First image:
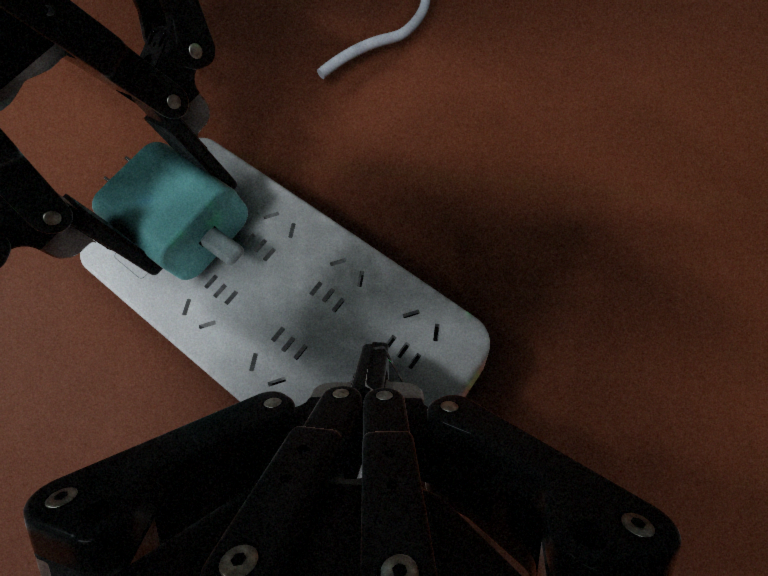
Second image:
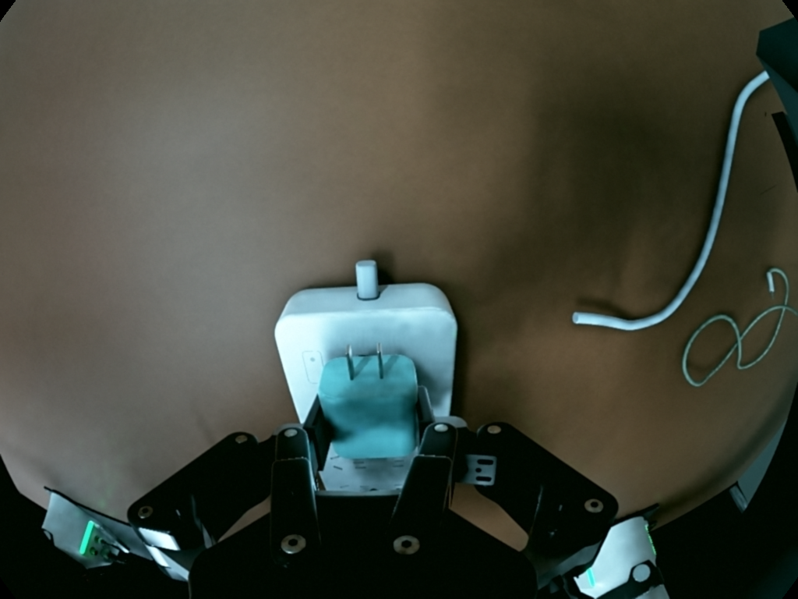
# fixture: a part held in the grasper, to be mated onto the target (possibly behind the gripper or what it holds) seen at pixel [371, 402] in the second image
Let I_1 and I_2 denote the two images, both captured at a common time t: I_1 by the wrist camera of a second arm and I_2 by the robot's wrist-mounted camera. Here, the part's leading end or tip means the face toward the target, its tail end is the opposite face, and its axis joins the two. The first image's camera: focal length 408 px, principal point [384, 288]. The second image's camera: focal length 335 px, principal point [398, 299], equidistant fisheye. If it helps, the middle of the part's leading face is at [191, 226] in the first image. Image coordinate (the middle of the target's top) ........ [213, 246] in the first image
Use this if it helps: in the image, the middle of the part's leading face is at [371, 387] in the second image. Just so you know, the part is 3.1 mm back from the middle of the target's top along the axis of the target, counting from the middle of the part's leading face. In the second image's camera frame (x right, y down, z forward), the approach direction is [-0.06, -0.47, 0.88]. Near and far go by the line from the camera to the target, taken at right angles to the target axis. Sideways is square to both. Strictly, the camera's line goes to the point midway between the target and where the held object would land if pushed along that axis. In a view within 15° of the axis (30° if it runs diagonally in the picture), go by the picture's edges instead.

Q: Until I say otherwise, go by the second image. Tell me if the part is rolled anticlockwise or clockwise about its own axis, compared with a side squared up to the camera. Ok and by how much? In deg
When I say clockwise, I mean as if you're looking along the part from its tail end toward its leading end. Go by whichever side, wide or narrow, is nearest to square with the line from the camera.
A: 6° anticlockwise
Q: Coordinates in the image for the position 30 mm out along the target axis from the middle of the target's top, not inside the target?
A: [371, 446]
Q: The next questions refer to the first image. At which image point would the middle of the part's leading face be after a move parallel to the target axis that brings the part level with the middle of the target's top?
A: [194, 229]
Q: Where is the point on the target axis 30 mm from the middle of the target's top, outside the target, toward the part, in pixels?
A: [178, 214]
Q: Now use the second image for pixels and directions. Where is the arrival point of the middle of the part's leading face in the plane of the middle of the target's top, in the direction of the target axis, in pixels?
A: [371, 383]
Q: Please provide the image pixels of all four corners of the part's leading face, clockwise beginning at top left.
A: [331, 356], [404, 352], [407, 413], [343, 416]
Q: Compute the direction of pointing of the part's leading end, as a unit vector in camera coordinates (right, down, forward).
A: [-0.05, -0.47, 0.88]
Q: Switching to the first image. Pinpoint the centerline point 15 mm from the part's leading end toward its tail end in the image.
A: [173, 210]
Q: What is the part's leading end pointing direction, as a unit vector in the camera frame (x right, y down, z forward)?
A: [0.06, 0.32, 0.95]
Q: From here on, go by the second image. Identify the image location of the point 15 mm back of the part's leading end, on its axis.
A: [371, 409]
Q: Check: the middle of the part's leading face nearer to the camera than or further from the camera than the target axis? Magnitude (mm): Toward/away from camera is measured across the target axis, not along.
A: 13.9 mm nearer
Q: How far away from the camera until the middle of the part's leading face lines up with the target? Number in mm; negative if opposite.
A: 13.9
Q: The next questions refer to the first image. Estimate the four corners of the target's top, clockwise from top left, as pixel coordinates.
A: [67, 253], [196, 128], [363, 239], [234, 397]
